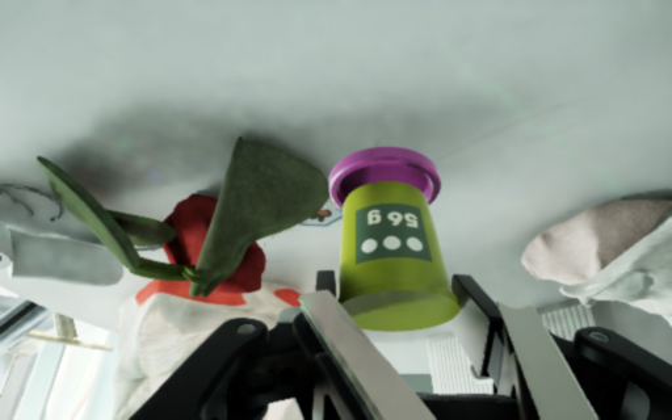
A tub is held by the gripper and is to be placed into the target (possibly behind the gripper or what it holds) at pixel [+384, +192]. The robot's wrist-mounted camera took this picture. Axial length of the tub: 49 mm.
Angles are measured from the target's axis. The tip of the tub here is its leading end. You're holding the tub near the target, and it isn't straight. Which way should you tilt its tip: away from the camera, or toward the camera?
toward

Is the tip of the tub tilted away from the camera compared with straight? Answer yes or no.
yes

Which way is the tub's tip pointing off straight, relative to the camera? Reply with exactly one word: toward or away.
away
